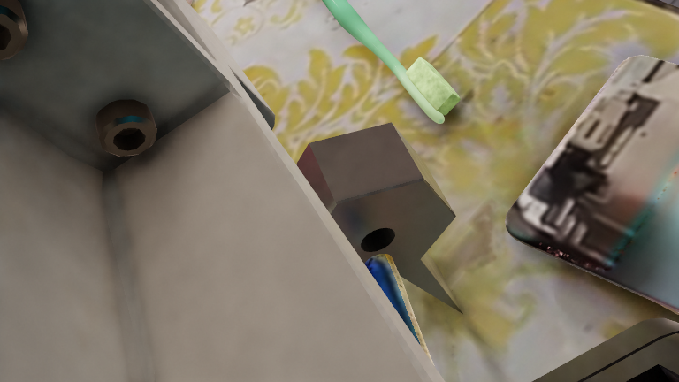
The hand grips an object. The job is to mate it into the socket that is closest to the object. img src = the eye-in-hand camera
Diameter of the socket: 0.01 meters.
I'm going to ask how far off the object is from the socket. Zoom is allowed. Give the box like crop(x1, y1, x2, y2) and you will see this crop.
crop(300, 200, 440, 340)
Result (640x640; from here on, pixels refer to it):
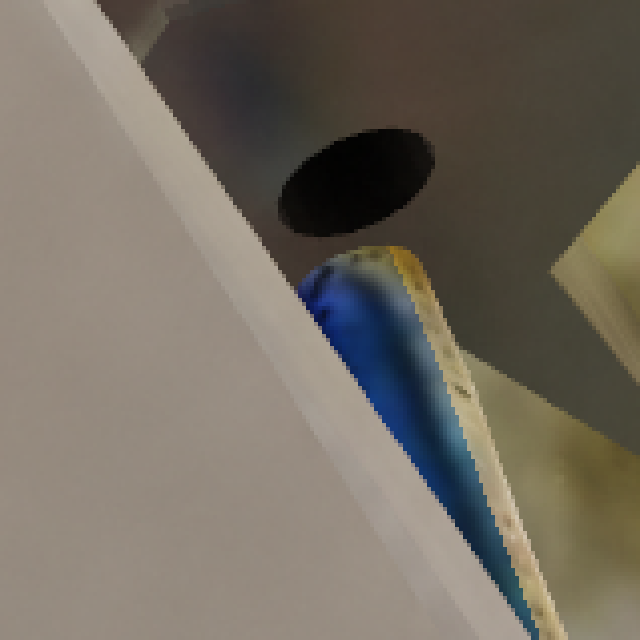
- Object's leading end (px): (356, 285)
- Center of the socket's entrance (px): (356, 183)
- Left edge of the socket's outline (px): (279, 220)
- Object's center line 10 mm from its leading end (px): (410, 427)
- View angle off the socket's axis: 57 degrees
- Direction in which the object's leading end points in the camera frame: [-0.27, -0.74, 0.61]
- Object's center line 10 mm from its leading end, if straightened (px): (420, 423)
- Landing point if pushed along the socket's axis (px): (324, 218)
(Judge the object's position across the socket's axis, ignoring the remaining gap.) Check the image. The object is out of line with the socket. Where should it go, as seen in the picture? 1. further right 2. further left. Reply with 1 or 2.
1
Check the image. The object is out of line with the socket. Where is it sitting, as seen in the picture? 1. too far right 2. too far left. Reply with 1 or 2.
2
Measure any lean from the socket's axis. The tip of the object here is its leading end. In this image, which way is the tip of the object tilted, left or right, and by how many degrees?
Right, 3 degrees
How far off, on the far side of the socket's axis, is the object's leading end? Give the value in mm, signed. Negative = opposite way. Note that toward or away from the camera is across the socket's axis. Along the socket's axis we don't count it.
2.0
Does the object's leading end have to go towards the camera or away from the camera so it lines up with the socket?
Towards
